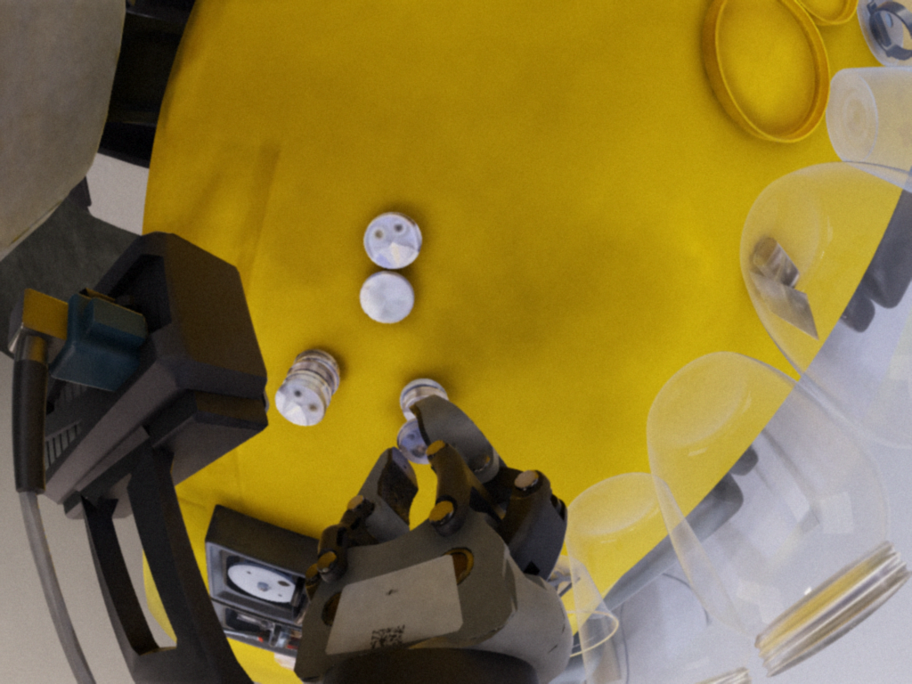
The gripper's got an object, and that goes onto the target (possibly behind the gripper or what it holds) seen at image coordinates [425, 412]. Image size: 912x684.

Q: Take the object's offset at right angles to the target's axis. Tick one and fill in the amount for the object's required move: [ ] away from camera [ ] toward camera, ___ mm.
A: Away from camera, 2 mm
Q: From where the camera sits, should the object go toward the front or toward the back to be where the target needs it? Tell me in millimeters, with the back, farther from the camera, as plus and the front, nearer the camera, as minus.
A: +2 mm
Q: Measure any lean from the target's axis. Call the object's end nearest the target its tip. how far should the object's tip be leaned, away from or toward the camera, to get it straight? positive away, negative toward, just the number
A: -5°
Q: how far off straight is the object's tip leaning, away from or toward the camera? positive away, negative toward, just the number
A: +5°
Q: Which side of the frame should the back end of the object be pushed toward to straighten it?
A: Left
